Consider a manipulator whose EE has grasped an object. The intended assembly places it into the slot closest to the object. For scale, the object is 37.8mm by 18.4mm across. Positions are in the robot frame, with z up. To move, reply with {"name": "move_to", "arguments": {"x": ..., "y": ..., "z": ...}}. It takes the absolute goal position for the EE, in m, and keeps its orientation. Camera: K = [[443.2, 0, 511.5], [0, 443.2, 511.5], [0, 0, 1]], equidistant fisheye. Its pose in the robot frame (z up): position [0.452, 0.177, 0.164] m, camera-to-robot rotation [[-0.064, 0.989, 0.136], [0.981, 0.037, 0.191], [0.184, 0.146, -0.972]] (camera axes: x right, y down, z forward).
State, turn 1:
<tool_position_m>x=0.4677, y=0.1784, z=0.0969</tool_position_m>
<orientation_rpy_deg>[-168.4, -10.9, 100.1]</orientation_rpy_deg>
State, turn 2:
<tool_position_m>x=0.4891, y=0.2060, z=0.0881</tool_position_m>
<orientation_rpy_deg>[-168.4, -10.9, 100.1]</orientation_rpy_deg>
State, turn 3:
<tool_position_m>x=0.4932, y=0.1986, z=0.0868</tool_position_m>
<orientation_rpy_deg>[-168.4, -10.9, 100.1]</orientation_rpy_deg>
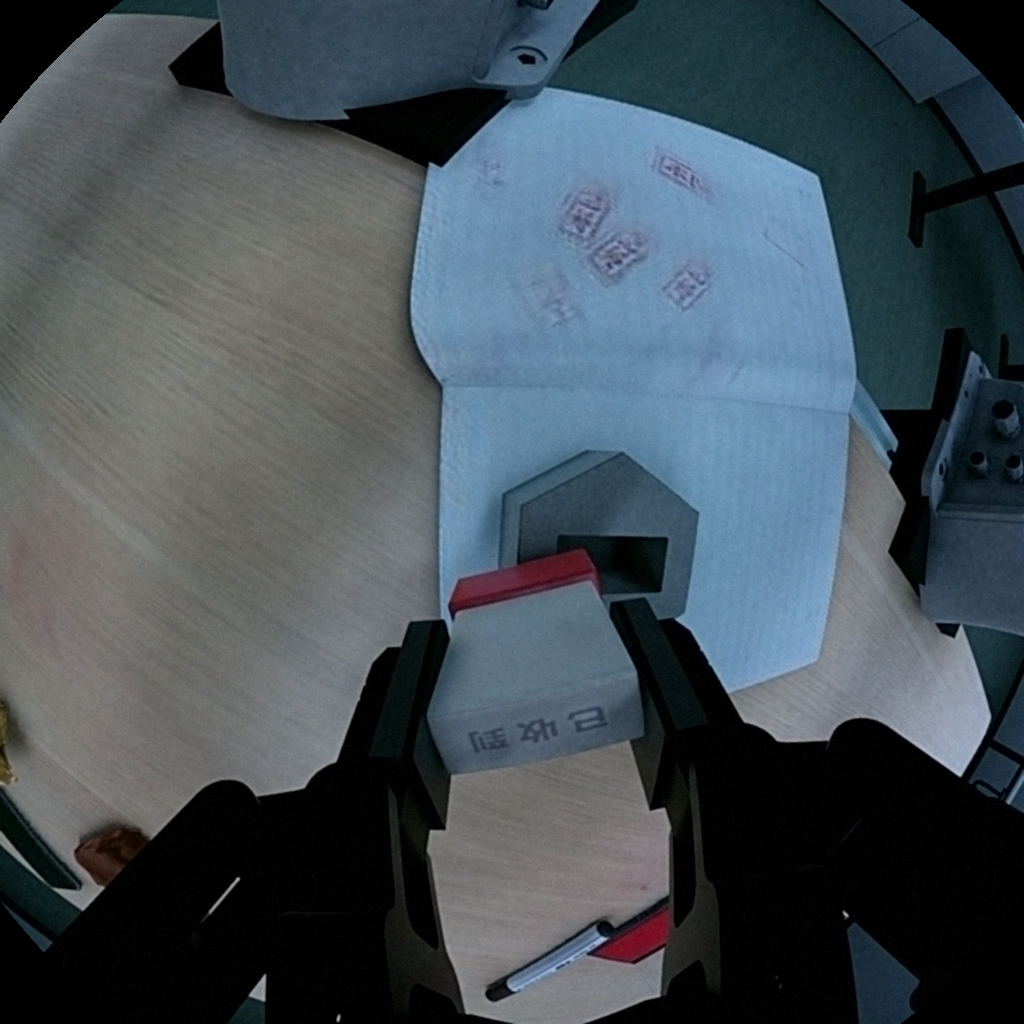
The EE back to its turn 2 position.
{"name": "move_to", "arguments": {"x": 0.4891, "y": 0.2060, "z": 0.0881}}

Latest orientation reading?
[-168.4, -10.9, 100.1]

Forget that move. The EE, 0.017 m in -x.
{"name": "move_to", "arguments": {"x": 0.4762, "y": 0.1986, "z": 0.0868}}
